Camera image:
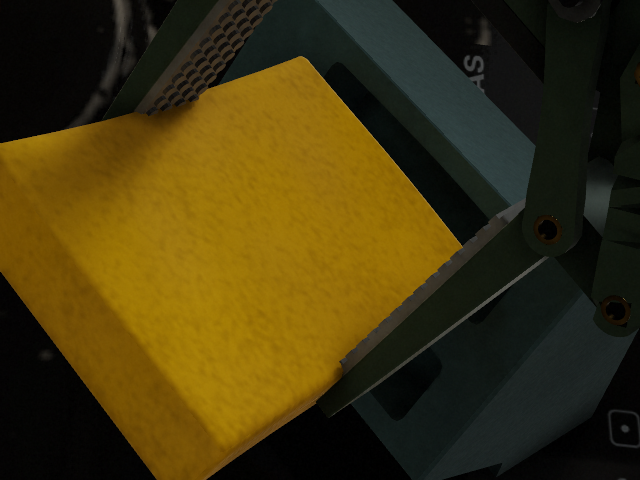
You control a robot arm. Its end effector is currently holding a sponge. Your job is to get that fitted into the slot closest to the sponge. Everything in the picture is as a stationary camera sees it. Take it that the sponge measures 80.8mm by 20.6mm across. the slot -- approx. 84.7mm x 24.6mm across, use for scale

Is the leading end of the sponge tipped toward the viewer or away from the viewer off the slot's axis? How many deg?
4° away
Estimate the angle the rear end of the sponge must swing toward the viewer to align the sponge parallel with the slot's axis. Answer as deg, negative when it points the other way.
-4
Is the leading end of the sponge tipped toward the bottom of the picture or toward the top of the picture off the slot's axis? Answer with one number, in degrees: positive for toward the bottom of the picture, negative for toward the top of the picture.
-14
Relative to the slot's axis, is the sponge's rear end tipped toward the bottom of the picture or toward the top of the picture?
down
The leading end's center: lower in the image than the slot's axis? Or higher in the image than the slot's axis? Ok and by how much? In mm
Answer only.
0 mm
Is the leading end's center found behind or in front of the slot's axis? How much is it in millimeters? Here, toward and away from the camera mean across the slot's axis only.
0 mm
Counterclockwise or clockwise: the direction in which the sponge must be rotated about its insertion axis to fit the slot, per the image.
counterclockwise
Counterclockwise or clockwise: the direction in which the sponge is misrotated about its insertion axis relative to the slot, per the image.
clockwise
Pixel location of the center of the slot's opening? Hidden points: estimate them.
(405, 187)
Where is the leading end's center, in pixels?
(377, 187)
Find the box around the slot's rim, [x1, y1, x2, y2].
[293, 55, 531, 328]
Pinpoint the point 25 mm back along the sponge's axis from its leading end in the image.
(326, 210)
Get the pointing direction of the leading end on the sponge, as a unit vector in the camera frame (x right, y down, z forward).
[0.55, -0.27, 0.79]
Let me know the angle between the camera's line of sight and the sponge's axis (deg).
35
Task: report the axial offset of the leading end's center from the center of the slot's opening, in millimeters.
13
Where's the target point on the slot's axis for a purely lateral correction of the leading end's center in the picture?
(377, 187)
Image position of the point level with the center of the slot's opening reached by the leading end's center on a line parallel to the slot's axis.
(405, 187)
